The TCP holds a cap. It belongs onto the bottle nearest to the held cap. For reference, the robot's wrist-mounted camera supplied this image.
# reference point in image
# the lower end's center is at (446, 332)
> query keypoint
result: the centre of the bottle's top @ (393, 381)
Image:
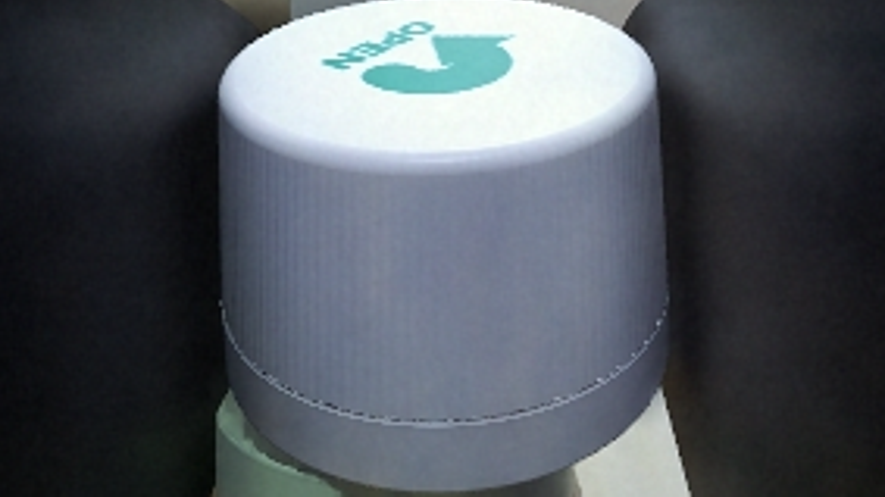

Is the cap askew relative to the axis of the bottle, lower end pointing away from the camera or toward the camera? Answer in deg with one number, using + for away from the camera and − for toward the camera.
11
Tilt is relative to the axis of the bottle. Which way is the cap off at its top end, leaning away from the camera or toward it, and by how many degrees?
Toward the camera, 11°
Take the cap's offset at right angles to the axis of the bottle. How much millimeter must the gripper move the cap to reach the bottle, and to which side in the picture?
3.8 mm to the left
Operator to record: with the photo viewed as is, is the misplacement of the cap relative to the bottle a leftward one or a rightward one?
Rightward
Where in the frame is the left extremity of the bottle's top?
(214, 386)
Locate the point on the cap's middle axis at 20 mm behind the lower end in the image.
(436, 66)
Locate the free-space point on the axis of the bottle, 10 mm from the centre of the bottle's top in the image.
(391, 239)
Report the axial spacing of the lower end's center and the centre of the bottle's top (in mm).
3.3 mm
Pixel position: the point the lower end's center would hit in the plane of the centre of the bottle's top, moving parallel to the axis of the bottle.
(447, 379)
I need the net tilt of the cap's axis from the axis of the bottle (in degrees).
11 deg
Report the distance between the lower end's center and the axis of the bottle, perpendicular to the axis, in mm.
3.8 mm
